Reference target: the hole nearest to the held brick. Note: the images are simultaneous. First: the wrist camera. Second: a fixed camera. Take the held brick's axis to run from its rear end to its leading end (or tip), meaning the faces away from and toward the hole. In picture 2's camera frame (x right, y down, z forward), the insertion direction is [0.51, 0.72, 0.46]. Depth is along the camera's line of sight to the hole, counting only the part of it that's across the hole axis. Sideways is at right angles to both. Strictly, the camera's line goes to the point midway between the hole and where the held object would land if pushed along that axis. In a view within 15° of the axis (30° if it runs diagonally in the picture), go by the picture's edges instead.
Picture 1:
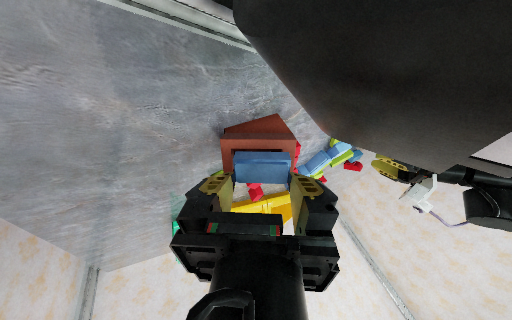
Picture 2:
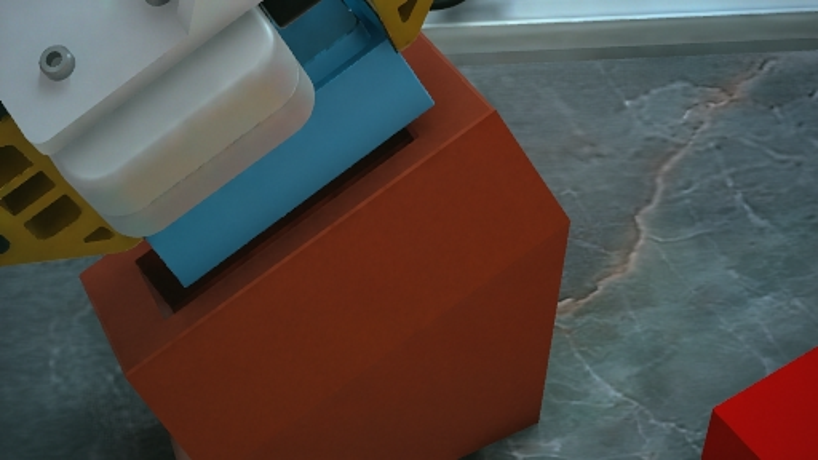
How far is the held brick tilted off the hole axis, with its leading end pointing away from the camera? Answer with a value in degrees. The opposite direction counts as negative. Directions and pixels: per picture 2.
+5
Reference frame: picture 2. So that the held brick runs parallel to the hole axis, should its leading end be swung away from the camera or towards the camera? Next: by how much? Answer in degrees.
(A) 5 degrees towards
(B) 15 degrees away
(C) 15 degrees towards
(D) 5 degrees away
A
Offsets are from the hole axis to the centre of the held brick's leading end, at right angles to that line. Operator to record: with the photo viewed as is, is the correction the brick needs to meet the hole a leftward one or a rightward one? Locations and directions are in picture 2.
Leftward
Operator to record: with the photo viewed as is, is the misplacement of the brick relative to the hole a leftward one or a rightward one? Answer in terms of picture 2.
Rightward
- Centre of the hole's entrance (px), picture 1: (256, 160)
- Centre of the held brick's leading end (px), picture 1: (262, 163)
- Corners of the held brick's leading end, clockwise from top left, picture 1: (235, 151), (289, 152), (286, 173), (237, 172)
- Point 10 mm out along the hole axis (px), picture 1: (256, 164)
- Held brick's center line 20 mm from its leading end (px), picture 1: (261, 172)
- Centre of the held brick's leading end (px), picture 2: (288, 165)
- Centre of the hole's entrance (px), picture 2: (273, 200)
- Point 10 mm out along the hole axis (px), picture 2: (247, 165)
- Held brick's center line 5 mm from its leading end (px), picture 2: (275, 148)
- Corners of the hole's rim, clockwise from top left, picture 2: (134, 261), (376, 85), (420, 136), (164, 320)
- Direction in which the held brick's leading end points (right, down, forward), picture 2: [0.49, 0.68, 0.54]
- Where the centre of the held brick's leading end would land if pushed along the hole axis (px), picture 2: (300, 182)
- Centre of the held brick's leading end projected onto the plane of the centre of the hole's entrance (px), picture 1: (262, 161)
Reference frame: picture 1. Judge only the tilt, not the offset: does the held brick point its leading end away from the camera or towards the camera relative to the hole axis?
Towards
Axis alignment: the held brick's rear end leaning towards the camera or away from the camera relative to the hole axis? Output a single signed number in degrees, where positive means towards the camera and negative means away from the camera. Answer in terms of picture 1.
-5
